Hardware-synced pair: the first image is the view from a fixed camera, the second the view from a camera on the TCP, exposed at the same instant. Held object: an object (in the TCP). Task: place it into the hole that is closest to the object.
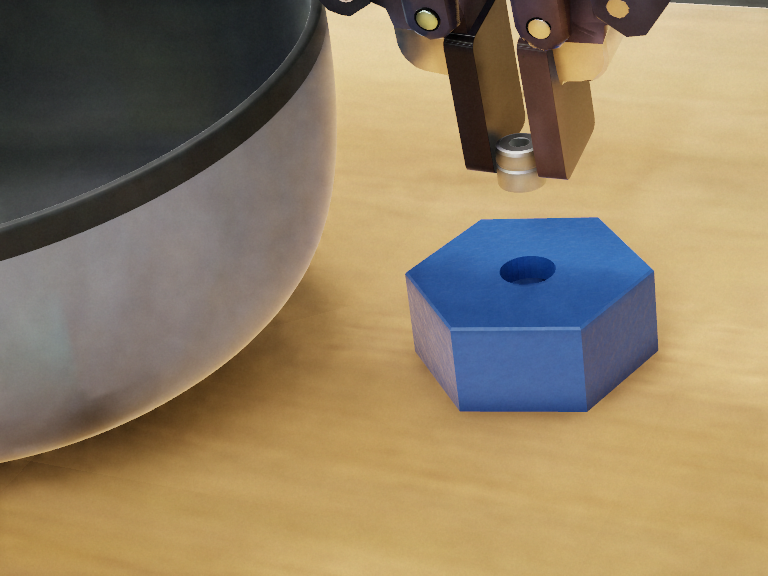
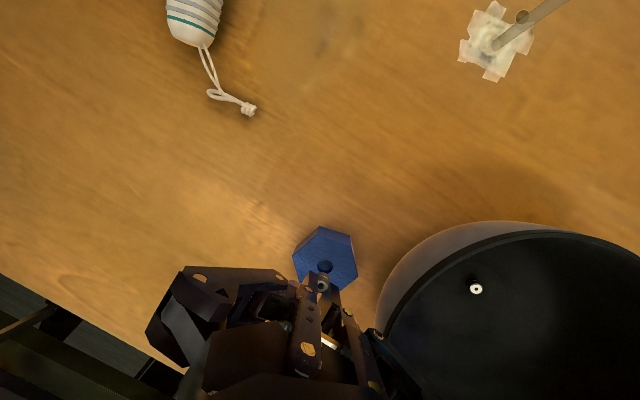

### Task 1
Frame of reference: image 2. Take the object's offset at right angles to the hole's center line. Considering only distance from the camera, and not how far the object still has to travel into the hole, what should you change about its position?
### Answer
Move it farther from the camera

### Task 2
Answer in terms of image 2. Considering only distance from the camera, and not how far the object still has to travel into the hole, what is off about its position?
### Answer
It is too close to the camera

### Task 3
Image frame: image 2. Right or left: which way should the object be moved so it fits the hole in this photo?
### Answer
right
